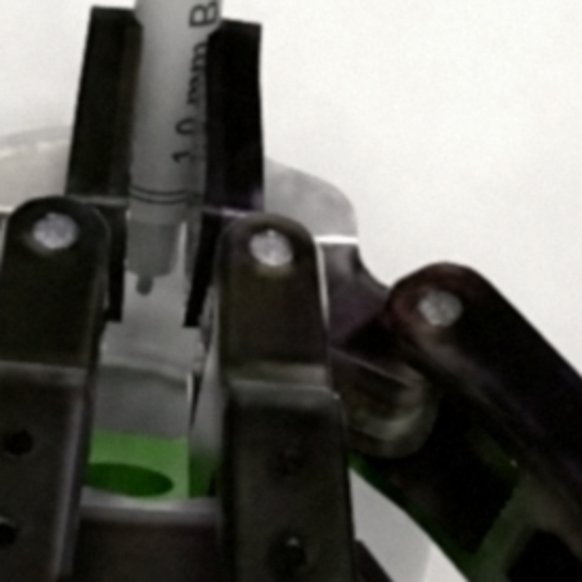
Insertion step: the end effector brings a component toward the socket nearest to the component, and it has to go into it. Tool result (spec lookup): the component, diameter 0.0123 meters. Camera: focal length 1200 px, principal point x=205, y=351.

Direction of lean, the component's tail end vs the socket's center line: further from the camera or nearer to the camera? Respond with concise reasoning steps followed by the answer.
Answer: If it were straight, the component would be seen about 81° from end-on
It's seen about 54° from end-on
Its tail end leans 81 - 54 = 27° nearer to the camera, so its leading end points further from the camera
=> Nearer

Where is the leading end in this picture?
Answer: x=143, y=294

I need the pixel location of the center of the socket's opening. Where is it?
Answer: x=120, y=479

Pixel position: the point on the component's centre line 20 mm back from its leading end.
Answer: x=157, y=182

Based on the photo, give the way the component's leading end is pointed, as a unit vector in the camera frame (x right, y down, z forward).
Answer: [-0.13, 0.78, 0.62]

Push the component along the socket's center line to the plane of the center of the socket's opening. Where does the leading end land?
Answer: x=120, y=479
